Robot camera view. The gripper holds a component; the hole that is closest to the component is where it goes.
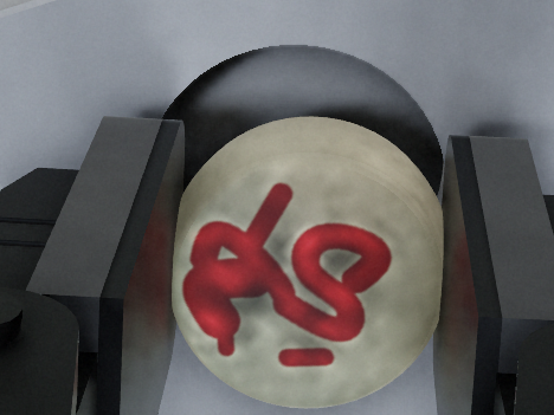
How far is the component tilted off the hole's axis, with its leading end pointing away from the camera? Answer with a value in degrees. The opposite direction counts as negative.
1
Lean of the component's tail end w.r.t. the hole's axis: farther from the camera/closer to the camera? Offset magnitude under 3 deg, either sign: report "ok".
ok
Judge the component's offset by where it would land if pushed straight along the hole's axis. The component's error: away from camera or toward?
Away from the camera.
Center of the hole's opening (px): [295, 187]
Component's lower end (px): [310, 234]
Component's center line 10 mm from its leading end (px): [307, 284]
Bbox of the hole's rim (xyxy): [144, 44, 446, 325]
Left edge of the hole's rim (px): [144, 175]
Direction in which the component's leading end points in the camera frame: [-0.02, -0.22, 0.98]
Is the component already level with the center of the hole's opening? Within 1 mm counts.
Yes
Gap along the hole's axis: 0.2 mm
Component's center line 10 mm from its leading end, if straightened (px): [306, 285]
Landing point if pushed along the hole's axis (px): [310, 233]
